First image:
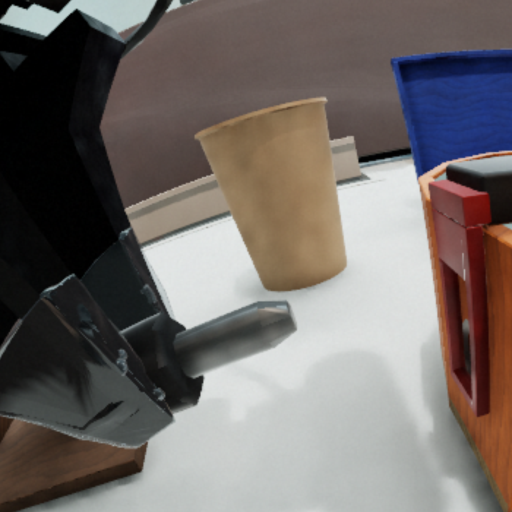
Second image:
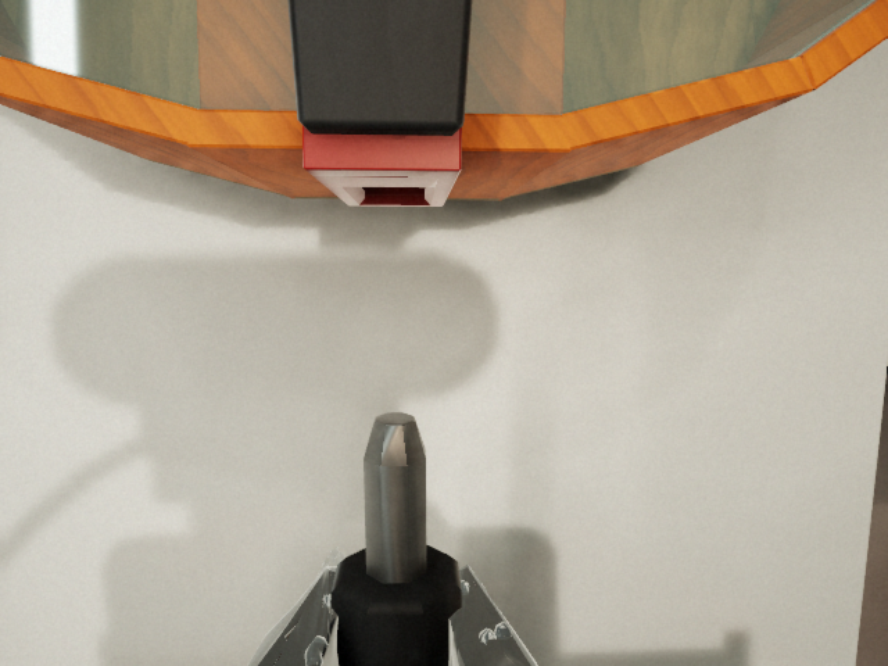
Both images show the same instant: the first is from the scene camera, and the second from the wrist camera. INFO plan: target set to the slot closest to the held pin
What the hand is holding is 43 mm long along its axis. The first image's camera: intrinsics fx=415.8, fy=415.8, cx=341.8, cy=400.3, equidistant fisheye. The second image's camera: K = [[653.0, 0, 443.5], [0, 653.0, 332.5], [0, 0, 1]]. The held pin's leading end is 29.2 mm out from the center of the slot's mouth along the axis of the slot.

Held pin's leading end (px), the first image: (292, 314)
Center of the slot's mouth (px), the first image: (458, 331)
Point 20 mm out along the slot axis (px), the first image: (358, 357)
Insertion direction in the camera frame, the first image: [0.96, -0.26, -0.02]
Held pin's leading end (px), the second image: (394, 417)
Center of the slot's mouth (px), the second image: (391, 196)
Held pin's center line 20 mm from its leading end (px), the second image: (396, 559)
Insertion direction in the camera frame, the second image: [0.00, -0.99, -0.11]
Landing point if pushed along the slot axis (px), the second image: (391, 187)
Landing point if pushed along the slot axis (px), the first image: (454, 273)
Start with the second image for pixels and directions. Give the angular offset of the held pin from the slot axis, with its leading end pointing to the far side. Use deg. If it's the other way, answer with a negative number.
-3.9
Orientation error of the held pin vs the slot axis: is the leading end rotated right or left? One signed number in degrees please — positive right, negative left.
-0.3
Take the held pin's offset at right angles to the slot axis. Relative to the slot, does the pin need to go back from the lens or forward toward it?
Back from the lens, 12.3 mm.
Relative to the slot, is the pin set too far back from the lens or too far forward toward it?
Too far forward toward the lens, 12.3 mm.
